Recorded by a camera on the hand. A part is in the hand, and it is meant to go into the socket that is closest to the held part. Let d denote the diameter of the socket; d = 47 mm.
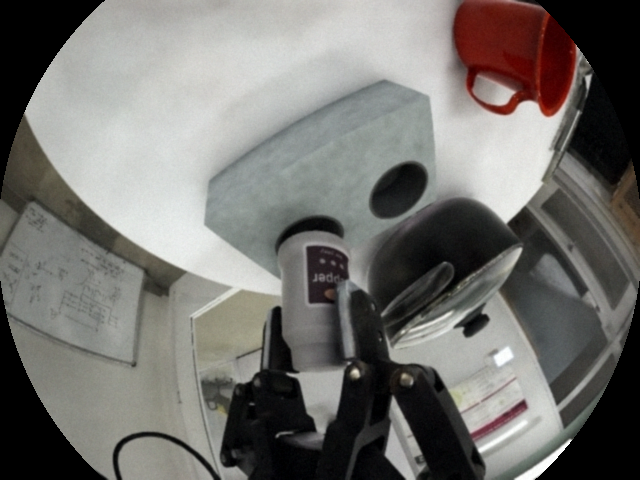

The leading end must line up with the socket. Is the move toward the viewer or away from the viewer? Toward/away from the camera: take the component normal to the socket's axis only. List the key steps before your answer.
Leading end at (314, 254), socket at (310, 243)
Gap along the axis ≈ 15.9 mm
Pushed straight in, it lands at (307, 236)
Its miss has a component of 6.9 px toward the viewer
Scale that way ≈ 0.92 px/mm
Offset = 6.9 / 0.92 = 7.5 mm
Final answer: Away
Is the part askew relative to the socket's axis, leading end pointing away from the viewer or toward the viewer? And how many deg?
4° away
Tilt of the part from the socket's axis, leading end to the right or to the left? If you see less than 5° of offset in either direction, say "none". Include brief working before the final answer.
Leading end at (314, 254)
50 mm back along its center line: (316, 331)
If it were straight, that would be at (343, 327)
The difference has a component of 25.7 px to the left
At about 1.93 px/mm, that's 25.7 / 1.93 = 13.3 mm
Its rear end leans asin(13.3 / 50) = 15° that way, so its leading end points to the right
Final answer: Right
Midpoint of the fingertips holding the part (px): (314, 298)
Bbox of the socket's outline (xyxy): [278, 217, 341, 263]
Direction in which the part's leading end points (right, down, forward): [-0.04, -0.75, 0.66]
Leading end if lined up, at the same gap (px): (317, 260)
